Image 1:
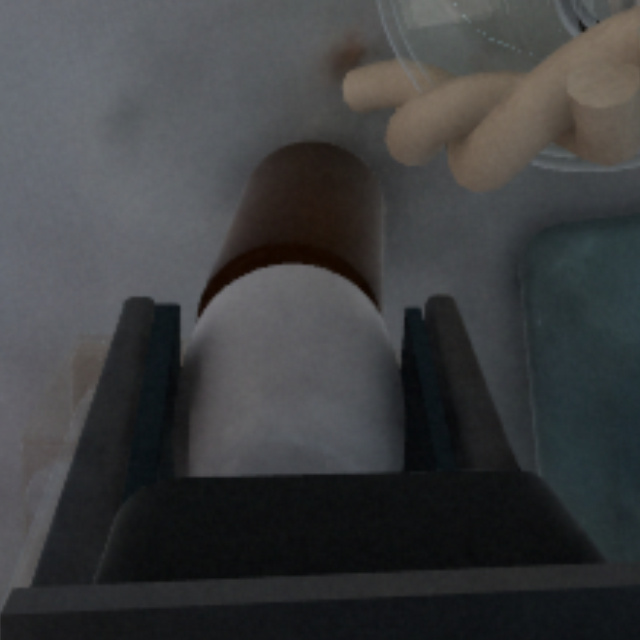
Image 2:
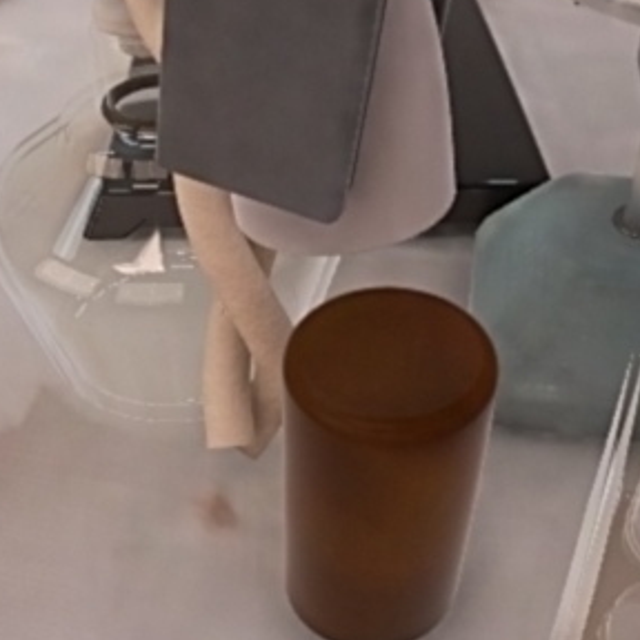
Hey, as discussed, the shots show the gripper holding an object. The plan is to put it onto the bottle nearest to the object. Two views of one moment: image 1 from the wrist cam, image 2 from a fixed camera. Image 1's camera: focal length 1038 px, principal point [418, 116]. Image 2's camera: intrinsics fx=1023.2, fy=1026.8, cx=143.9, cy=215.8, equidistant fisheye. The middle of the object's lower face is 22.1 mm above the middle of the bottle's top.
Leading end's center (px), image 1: [290, 361]
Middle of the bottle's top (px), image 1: [289, 336]
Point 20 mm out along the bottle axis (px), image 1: [278, 402]
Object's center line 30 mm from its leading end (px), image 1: [290, 453]
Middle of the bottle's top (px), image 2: [392, 347]
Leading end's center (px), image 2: [344, 200]
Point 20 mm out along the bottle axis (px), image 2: [400, 233]
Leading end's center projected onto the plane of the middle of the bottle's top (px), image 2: [341, 326]
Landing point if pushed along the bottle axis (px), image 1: [301, 292]
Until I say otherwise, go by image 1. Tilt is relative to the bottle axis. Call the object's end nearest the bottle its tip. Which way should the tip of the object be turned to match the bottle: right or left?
Right
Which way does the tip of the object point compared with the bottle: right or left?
Left
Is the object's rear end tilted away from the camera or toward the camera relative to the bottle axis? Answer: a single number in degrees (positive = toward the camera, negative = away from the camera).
10
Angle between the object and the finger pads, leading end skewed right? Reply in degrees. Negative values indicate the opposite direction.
2
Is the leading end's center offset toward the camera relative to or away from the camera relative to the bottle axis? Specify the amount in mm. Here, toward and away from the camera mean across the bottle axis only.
Toward, 8 mm
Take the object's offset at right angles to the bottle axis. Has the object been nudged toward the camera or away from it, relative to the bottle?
Toward it
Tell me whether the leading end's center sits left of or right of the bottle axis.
Right
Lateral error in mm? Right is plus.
1 mm
